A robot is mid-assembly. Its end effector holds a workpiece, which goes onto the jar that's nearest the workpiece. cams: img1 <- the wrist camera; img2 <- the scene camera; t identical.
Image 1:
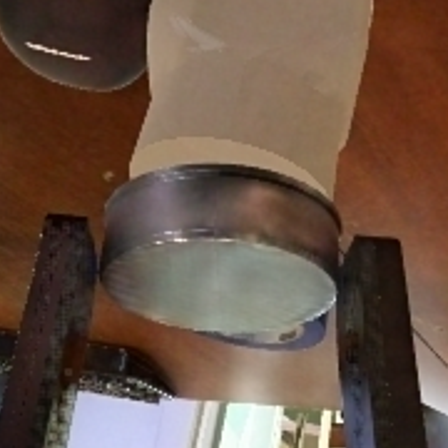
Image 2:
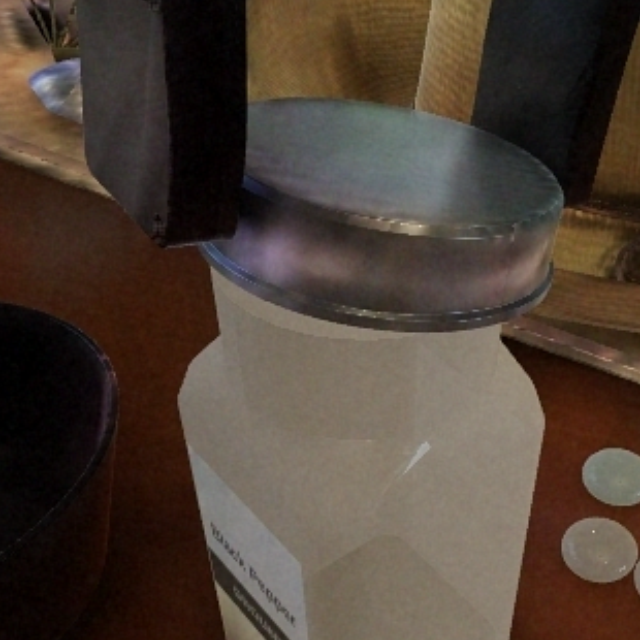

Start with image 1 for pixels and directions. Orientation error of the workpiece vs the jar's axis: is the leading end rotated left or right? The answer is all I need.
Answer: Left

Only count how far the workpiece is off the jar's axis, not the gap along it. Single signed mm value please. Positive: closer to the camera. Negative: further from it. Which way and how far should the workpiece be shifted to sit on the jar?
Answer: 4.6

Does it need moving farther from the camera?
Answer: No.

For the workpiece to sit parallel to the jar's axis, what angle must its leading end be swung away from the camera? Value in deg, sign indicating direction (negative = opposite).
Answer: -2

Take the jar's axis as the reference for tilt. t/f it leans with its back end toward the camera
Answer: true
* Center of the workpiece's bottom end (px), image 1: (222, 225)
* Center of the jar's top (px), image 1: (228, 195)
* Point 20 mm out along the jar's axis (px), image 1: (203, 305)
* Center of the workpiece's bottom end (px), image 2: (383, 245)
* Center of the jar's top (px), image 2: (365, 254)
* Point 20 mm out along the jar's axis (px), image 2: (359, 107)
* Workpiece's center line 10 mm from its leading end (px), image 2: (391, 170)
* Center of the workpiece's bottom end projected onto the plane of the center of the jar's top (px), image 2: (384, 270)
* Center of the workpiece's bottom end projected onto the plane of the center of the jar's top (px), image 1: (227, 206)

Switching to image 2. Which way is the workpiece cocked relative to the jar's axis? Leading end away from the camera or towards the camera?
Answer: Towards

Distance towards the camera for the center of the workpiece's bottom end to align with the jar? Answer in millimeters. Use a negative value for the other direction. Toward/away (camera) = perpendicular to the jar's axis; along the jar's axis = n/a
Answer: -4.0

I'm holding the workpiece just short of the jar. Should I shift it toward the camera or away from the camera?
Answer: I should shift it away from the camera.
